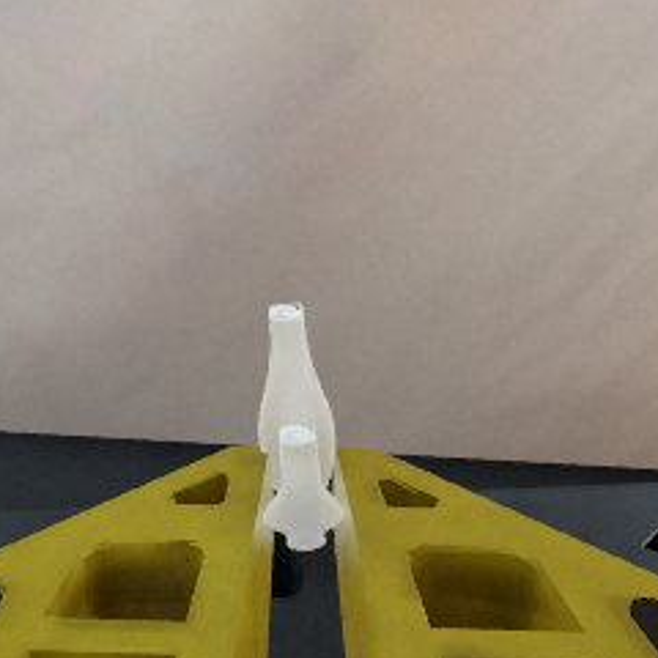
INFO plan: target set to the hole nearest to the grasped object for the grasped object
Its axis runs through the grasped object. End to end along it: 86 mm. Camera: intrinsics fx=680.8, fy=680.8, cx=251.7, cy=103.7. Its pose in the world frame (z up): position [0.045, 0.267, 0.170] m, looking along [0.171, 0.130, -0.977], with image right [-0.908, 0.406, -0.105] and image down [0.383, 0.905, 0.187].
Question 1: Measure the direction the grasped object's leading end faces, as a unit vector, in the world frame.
[0.31, 0.71, -0.64]
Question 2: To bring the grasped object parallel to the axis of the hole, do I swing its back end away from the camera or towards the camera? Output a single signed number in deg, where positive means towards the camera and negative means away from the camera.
-13
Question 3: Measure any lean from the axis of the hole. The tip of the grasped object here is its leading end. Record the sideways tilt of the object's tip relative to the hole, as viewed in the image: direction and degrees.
Right, 3°
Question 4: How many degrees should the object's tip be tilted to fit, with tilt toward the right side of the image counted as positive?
-3°
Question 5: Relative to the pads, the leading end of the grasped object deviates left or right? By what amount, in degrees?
Right, 1°
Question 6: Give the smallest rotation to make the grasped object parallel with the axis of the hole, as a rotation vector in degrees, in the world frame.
[11, -7, -3]
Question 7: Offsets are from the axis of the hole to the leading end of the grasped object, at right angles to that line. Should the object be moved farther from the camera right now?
No
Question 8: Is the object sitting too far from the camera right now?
Yes
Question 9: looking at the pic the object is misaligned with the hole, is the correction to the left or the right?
to the left
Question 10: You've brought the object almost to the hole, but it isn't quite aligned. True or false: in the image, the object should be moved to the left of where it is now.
True
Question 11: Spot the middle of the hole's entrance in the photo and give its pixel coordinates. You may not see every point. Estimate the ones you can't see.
(270, 563)
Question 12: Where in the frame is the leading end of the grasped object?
(306, 542)
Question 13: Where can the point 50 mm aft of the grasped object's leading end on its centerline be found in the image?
(300, 478)
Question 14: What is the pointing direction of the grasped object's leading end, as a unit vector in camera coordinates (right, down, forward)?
[0.07, 0.64, 0.77]
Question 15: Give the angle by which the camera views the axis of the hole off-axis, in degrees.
18°
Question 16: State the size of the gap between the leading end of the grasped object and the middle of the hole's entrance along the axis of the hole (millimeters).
2.5 mm
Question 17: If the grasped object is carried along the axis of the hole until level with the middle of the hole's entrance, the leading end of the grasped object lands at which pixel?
(305, 548)
